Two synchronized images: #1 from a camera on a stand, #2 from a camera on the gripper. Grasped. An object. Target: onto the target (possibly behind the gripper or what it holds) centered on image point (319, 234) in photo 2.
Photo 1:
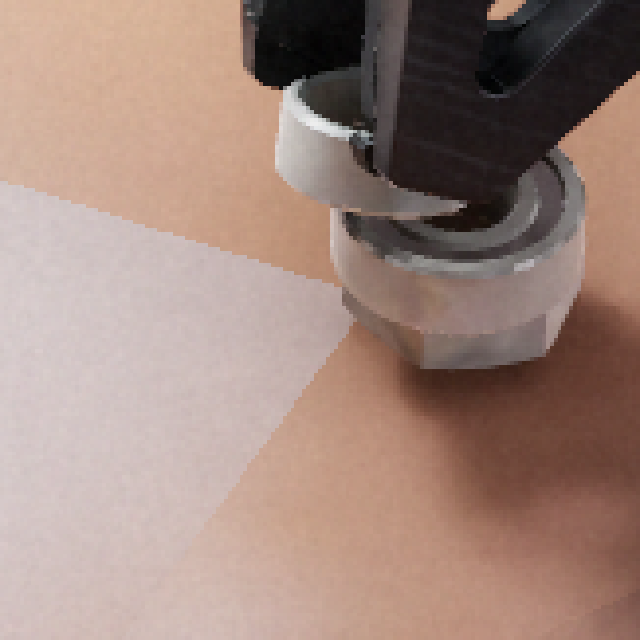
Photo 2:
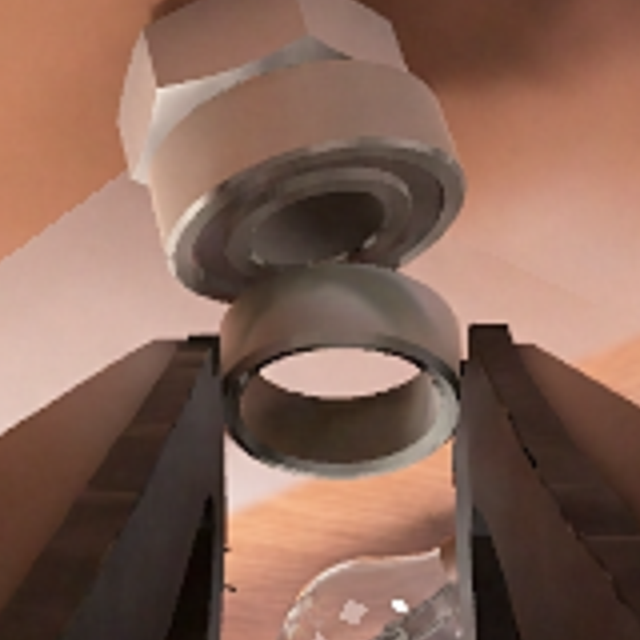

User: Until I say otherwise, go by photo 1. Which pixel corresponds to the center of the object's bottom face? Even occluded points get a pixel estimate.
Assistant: [378, 179]
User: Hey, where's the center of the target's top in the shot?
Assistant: [459, 189]
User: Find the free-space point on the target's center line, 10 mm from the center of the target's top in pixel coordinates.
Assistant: [464, 97]
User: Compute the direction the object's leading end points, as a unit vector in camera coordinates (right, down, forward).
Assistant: [-0.14, 0.93, 0.35]
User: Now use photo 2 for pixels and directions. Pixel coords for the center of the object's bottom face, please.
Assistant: [339, 336]
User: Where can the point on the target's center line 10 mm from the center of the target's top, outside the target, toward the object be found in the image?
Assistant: [355, 362]
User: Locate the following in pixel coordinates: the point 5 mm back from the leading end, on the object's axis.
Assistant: [340, 392]
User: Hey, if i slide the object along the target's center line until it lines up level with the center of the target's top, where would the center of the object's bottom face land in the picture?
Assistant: [325, 286]
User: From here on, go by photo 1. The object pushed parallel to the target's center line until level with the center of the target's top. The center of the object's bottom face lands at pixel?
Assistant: [377, 218]
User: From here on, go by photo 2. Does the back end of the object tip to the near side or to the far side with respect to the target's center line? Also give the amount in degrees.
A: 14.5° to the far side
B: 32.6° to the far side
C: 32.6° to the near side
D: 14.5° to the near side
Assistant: D
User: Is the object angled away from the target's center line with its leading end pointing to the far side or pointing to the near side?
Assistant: far side
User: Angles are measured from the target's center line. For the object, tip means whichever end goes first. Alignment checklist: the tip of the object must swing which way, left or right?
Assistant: left
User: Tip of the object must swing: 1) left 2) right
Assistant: 1
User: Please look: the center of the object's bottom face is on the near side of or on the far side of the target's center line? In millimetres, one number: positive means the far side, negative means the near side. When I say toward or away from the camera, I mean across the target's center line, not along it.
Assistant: 8
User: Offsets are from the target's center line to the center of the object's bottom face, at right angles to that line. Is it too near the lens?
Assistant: No
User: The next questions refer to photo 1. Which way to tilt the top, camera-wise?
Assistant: Toward the camera.
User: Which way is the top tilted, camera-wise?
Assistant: Away from the camera.
